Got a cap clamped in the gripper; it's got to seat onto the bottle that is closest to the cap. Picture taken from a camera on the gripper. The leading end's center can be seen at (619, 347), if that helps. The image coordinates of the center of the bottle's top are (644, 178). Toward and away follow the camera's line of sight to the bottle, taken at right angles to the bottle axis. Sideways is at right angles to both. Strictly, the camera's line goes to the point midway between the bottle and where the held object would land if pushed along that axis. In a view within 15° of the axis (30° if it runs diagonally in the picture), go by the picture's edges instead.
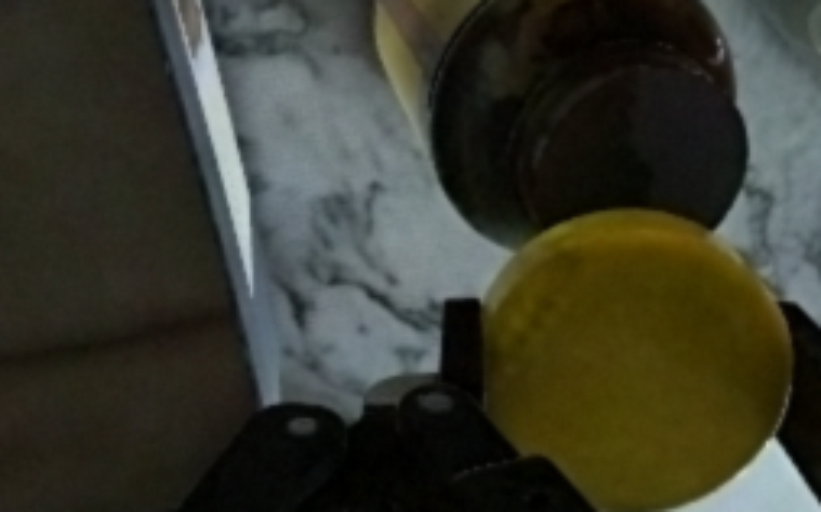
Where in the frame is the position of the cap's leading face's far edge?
(701, 449)
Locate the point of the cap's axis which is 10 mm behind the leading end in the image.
(628, 373)
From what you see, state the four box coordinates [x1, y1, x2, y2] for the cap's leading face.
[472, 208, 767, 472]
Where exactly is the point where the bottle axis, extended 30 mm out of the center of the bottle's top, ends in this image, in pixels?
(711, 243)
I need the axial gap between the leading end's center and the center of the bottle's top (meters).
0.0305
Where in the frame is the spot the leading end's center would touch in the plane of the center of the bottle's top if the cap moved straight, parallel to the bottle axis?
(566, 267)
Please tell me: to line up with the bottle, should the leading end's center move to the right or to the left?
Right
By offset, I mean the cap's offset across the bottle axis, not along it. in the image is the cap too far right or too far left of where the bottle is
too far left
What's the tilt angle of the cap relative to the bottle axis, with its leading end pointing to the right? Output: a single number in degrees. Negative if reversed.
+5.1
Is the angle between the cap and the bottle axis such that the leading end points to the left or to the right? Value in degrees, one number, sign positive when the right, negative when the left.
+5.1
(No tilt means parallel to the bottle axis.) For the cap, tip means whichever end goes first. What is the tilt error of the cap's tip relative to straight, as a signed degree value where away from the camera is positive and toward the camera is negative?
+14.9°
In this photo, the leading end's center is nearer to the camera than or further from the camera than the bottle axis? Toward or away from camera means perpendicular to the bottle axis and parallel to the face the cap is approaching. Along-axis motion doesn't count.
Further
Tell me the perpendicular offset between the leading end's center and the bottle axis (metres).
0.0265
